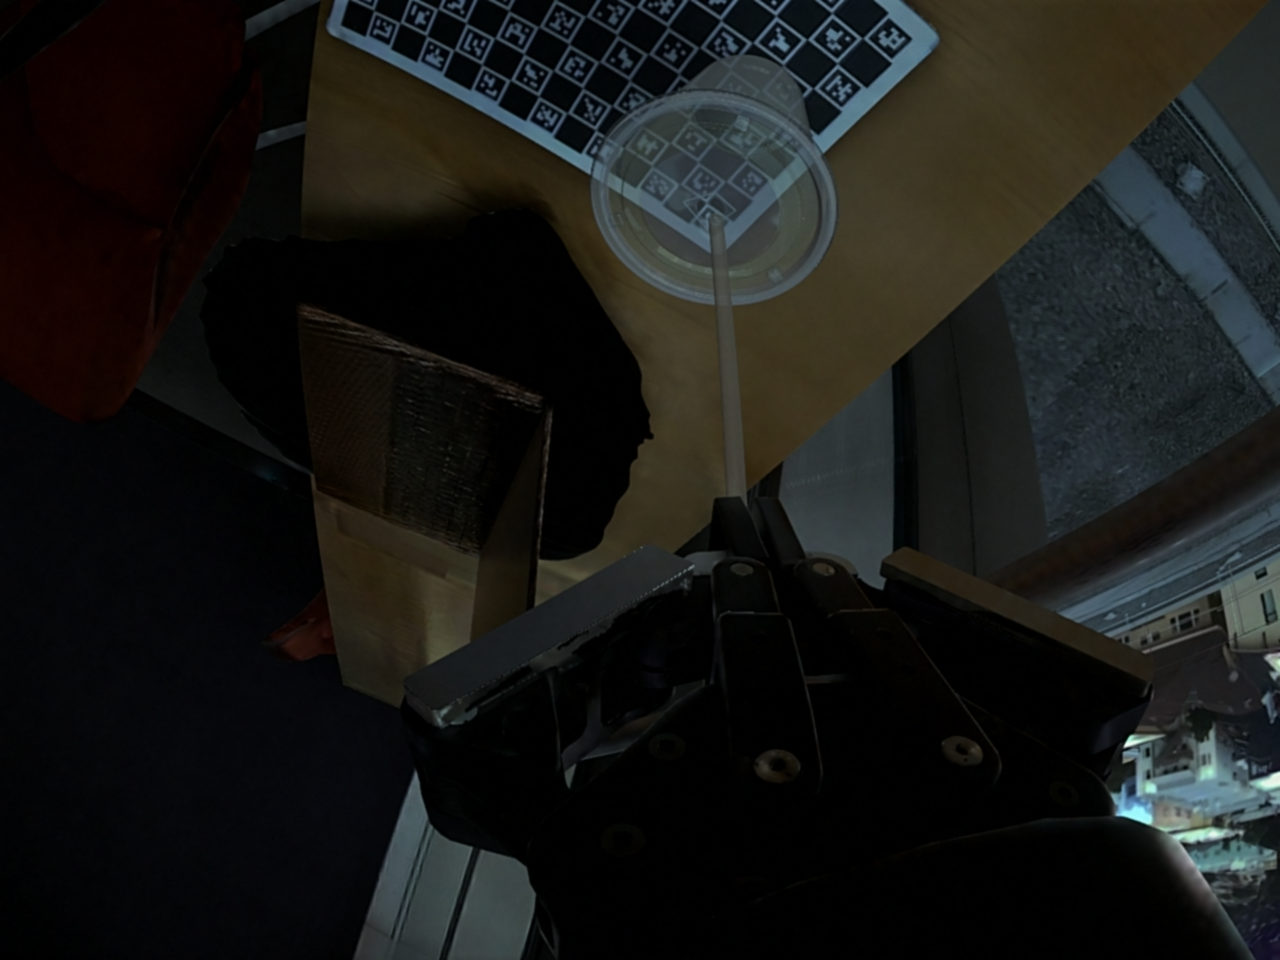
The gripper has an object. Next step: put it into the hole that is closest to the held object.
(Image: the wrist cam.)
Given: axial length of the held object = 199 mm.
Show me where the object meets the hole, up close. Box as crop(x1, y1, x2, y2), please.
crop(680, 180, 780, 280)
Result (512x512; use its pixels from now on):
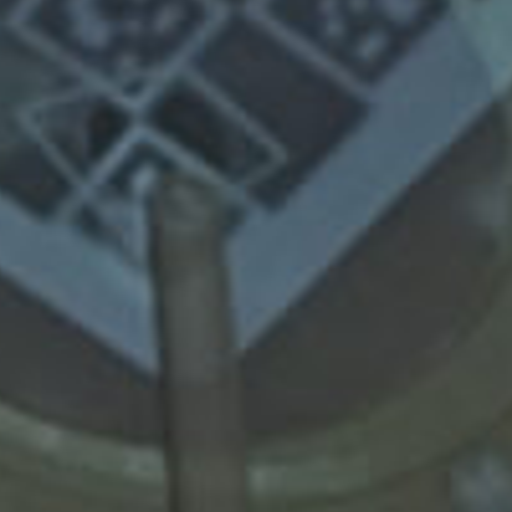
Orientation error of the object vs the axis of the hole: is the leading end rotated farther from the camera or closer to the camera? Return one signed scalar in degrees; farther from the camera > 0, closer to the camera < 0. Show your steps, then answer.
Leading end at [182, 199]
30 mm back along its center line: [206, 457]
If it were straight, that would be at [122, 410]
The difference has a component of 27.4 px farther from the camera
At about 11.2 px/mm, that's 27.4 / 11.2 = 2.4 mm
Its rear end leans asin(2.4 / 30) = 5° that way, so its leading end points closer to the camera
Final answer: -5
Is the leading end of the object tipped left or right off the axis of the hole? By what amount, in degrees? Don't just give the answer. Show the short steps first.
Leading end at [182, 199]
30 mm back along its center line: [206, 457]
If it were straight, that would be at [122, 410]
The difference has a component of 94.6 px right
At about 14.08 px/mm, that's 94.6 / 14.08 = 6.7 mm
Its rear end leans asin(6.7 / 30) = 13° that way, so its leading end points left
Final answer: Left, 13°
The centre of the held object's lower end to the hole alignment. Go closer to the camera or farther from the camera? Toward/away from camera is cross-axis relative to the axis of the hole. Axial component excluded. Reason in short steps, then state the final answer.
Leading end at [182, 199], hole at [140, 158]
Gap along the axis ≈ 2.8 mm
Pushed straight in, it lands at [187, 181]
Its miss has a component of 8.6 px farther from the camera
Scale that way ≈ 10.62 px/mm
Offset = 8.6 / 10.62 = 0.8 mm
Final answer: Closer
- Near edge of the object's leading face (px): [192, 170]
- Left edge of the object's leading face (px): [144, 193]
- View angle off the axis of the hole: 31°
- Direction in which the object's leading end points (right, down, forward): [0.02, -0.88, 0.47]
